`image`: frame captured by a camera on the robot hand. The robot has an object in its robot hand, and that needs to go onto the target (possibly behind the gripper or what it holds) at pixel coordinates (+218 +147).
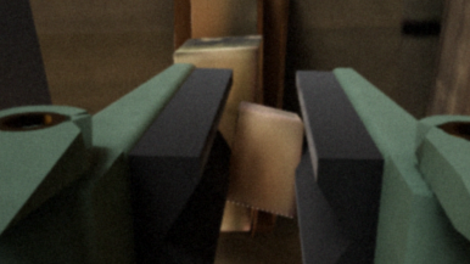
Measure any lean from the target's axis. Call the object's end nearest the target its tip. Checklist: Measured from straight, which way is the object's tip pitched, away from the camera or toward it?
The tip is pitched 14° away from the camera.
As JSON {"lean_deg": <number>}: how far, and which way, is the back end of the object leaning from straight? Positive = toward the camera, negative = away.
{"lean_deg": 14}
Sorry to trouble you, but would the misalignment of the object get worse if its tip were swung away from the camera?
Yes
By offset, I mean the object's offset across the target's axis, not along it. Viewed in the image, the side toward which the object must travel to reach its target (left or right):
Left
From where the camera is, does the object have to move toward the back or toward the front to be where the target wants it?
back
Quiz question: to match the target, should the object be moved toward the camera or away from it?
Away from it
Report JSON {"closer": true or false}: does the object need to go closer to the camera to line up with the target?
{"closer": false}
